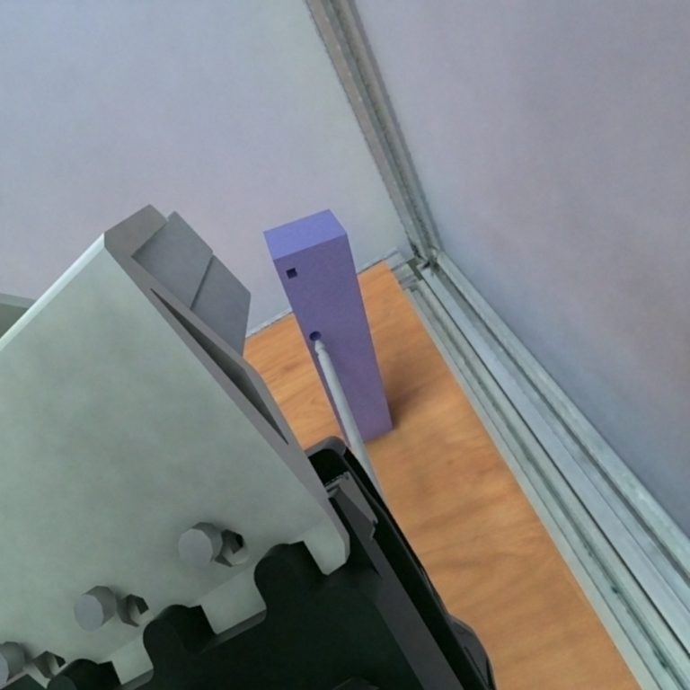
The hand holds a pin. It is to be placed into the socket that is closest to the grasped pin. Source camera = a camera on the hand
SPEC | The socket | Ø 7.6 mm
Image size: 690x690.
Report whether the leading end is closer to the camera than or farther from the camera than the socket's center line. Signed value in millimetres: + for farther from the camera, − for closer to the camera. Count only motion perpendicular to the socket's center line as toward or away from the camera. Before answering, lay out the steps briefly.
Leading end at (317, 341), socket at (315, 336)
Gap along the axis ≈ 4.9 mm
Pushed straight in, it lands at (315, 336)
Its miss has a component of 0.1 px farther from the camera
Scale that way ≈ 1.26 px/mm
Offset = 0.1 / 1.26 = 0.1 mm
Answer: 0.1
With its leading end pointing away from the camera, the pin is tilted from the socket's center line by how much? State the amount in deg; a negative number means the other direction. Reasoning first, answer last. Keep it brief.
If it were straight, the pin would be seen about 41° from end-on
It's seen about 52° from end-on
Its back end leans 52 - 41 = 11° farther from the camera, so its leading end points closer to the camera
Answer: -11
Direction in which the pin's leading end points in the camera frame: [-0.32, -0.74, 0.59]
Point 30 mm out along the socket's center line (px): (327, 368)
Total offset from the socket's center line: 0.2 mm
